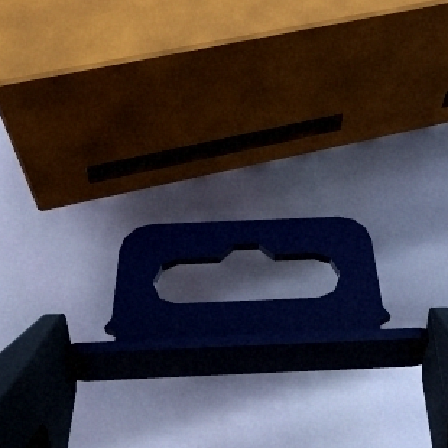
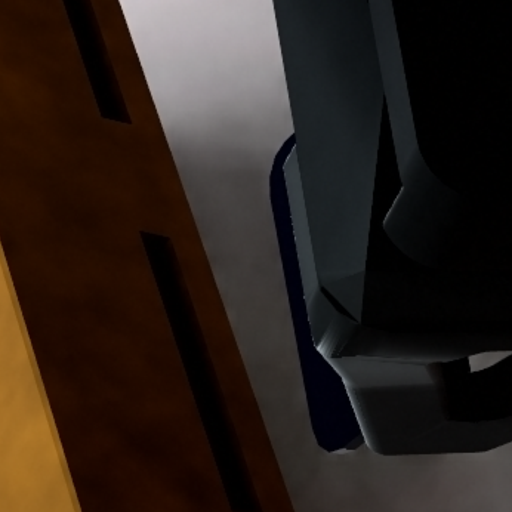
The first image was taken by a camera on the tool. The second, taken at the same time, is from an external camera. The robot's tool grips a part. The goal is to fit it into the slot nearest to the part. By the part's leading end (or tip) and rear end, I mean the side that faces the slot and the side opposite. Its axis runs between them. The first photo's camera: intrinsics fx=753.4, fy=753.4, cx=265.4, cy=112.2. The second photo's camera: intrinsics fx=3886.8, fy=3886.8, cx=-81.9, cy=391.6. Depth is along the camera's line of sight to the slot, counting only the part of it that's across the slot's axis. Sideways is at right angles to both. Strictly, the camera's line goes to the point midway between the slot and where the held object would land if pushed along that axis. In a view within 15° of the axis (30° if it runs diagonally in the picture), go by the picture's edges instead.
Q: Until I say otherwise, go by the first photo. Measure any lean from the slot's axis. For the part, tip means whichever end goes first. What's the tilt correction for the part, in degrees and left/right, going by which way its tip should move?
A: 13° left
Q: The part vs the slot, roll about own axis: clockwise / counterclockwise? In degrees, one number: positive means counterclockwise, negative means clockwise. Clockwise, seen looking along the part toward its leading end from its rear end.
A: 1
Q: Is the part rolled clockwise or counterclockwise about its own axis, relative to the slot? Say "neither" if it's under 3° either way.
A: neither
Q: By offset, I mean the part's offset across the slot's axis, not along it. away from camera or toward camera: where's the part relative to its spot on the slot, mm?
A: away from camera, 8 mm
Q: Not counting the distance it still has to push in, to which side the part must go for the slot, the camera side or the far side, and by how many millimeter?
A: To the camera side, 8 mm.
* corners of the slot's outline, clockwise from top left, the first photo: (85, 167), (343, 113), (340, 129), (89, 183)
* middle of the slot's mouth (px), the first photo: (218, 147)
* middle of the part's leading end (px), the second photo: (297, 312)
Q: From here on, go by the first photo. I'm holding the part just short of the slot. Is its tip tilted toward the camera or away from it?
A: Away from the camera.
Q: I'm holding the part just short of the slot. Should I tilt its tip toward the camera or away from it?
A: Toward the camera.
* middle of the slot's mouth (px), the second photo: (200, 370)
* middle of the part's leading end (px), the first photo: (245, 223)
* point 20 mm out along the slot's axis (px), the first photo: (249, 250)
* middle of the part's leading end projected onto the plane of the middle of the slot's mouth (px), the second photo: (247, 369)
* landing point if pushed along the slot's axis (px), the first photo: (229, 171)
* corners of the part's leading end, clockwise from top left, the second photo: (265, 173), (278, 175), (329, 455), (316, 454)
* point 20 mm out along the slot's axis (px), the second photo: (291, 262)
